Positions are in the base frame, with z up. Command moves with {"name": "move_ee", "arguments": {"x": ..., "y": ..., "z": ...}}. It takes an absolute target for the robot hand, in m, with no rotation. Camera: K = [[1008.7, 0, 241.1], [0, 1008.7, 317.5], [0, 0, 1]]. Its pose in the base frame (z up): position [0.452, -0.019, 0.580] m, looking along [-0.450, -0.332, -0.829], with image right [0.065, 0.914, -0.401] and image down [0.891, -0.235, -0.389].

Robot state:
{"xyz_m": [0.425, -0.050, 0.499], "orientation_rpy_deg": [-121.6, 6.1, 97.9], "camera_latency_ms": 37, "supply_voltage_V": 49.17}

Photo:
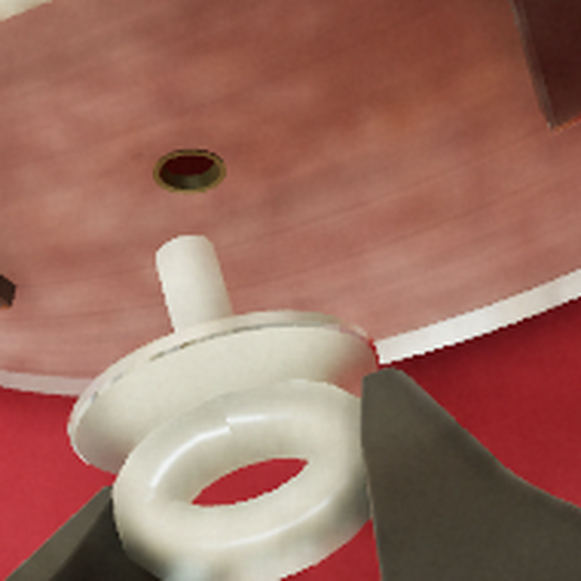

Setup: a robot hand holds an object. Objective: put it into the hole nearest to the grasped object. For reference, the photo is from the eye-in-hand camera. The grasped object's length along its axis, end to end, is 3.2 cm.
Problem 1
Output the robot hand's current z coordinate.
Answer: 0.499 m

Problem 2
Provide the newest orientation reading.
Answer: [-121.6, 6.1, 97.9]
